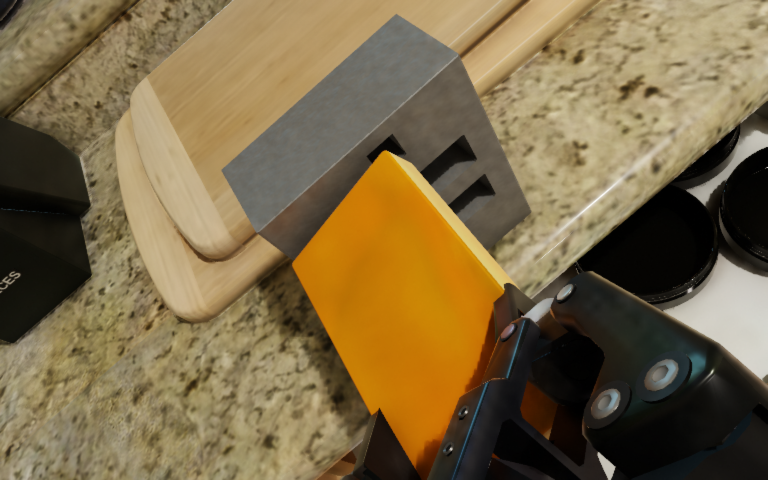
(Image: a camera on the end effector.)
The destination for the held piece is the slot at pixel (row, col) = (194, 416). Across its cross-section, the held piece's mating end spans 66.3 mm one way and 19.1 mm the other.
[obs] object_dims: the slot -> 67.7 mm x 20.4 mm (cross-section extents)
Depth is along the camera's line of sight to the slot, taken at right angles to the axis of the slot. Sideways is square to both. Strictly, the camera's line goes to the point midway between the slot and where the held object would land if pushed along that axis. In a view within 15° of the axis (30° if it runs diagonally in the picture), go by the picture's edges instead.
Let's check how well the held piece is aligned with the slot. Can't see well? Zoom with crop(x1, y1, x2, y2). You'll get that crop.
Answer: crop(40, 0, 500, 460)
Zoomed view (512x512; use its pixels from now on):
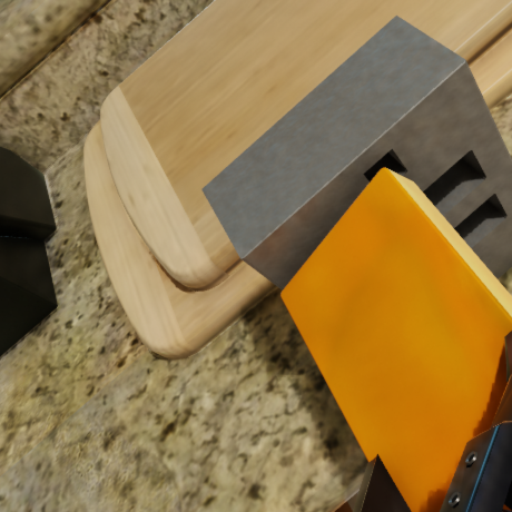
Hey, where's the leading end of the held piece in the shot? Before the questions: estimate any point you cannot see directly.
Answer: [344, 237]
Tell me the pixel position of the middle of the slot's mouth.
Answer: [419, 216]
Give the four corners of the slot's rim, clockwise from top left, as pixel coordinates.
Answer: [348, 257], [471, 149], [487, 177], [370, 279]
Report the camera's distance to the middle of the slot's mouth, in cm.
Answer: 25.5 cm
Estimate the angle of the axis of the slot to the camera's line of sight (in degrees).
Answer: 49°
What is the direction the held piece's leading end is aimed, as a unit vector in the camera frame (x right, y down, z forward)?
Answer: [-0.49, -0.68, 0.55]
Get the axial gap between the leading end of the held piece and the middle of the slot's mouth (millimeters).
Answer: 7.5 mm
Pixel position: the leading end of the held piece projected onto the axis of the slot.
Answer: [428, 226]
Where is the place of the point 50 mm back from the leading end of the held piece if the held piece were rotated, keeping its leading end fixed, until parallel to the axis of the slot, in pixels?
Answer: [411, 322]
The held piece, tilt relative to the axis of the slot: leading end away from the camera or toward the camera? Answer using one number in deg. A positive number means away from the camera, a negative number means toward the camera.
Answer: -7
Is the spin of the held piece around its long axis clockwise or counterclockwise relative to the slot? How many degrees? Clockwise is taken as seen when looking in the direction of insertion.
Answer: Counterclockwise, 18°
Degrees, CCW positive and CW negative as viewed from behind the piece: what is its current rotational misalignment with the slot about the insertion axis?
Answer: 18°
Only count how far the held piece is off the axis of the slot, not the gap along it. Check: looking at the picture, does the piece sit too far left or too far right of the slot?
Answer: Too far left
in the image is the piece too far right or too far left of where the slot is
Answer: too far left
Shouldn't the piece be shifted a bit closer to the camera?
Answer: No
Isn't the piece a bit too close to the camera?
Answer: Yes
